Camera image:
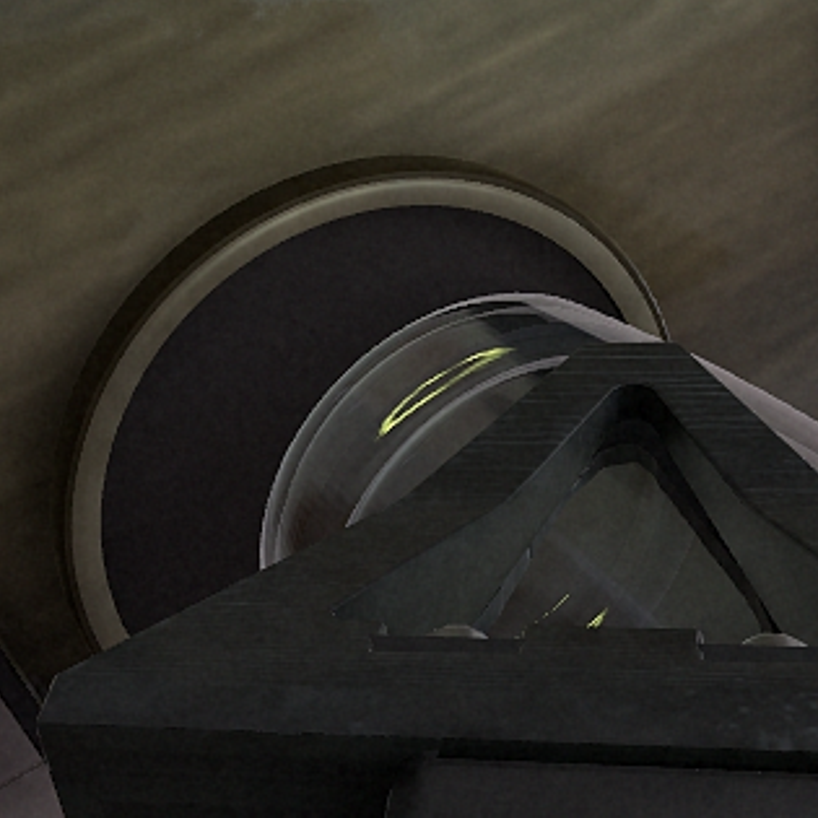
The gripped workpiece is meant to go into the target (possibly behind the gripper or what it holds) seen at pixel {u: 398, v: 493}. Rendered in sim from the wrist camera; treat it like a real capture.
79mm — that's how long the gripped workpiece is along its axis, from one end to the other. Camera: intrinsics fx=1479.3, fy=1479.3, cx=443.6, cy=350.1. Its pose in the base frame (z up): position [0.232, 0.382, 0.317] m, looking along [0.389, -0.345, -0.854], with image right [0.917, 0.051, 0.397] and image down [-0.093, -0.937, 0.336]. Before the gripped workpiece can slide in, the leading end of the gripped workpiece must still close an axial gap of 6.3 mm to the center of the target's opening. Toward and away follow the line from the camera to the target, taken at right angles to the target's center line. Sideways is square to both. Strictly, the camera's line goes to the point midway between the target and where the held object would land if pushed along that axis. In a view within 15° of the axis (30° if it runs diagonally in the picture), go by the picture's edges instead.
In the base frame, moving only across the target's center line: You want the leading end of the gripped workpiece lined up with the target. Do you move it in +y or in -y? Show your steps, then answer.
Move right ≈ -6.4 mm, along [0.76, 0.65, 0.00]
Move away from the camera ≈ -3.6 mm, along [0.65, -0.76, 0.00]
y: -6.4 × 0.65 + -3.6 × -0.76 = -1.4 mm
So: -y

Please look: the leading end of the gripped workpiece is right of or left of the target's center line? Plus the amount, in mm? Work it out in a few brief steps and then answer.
Leading end at [465, 496], target at [398, 493]
Gap along the axis ≈ 6.3 mm
Pushed straight in, it lands at [446, 477]
Its miss has a component of 45.9 px right
Scale that way ≈ 7.12 px/mm
Offset = 45.9 / 7.12 = 6.4 mm
So: Right, 6.4 mm

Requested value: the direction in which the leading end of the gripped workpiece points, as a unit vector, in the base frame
[-0.10, 0.10, -0.99]

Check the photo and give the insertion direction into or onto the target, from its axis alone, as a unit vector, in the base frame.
[0.00, 0.00, -1.00]

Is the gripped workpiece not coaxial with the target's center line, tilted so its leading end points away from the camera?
No

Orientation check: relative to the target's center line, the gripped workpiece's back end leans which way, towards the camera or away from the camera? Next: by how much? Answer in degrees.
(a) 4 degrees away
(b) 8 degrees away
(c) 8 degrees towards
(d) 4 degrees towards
b

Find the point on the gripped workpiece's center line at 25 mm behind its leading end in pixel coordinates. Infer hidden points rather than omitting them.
[564, 594]

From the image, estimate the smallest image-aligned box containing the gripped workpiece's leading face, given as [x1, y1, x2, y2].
[256, 290, 647, 683]

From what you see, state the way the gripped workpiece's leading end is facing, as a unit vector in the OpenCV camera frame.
[-0.48, -0.42, 0.77]

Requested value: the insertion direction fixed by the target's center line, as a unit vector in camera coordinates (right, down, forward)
[-0.40, -0.34, 0.85]

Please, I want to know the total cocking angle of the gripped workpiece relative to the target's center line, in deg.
8 degrees
